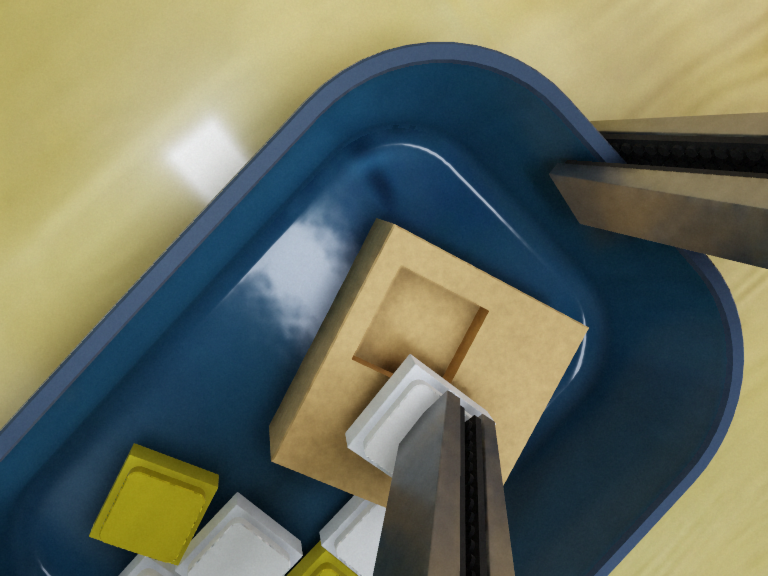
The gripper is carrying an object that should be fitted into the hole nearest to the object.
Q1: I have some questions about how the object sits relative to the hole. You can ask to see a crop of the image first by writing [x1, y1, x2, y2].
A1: [150, 146, 580, 576]
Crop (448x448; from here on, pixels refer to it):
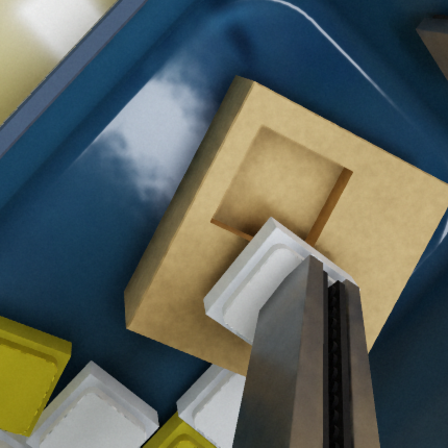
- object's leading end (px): (278, 287)
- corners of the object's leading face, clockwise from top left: (270, 215), (351, 276), (284, 355), (202, 299)
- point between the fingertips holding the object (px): (309, 301)
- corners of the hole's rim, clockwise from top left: (261, 123), (353, 171), (303, 265), (209, 222)
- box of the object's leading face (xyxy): [202, 215, 351, 355]
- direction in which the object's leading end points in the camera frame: [-0.12, -0.21, 0.97]
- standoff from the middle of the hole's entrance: 10.4 mm
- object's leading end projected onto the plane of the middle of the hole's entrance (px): (269, 275)

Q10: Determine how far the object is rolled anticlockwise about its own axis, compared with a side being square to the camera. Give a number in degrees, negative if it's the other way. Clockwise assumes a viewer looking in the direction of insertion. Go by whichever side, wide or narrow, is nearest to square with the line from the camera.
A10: +29

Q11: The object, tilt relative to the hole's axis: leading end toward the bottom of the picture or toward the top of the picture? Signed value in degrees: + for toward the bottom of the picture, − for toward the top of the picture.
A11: -3

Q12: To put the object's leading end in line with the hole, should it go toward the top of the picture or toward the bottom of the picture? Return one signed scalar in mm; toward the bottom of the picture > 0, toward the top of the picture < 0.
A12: -24.5

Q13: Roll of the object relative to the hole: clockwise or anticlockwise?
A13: clockwise
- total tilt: 5 degrees
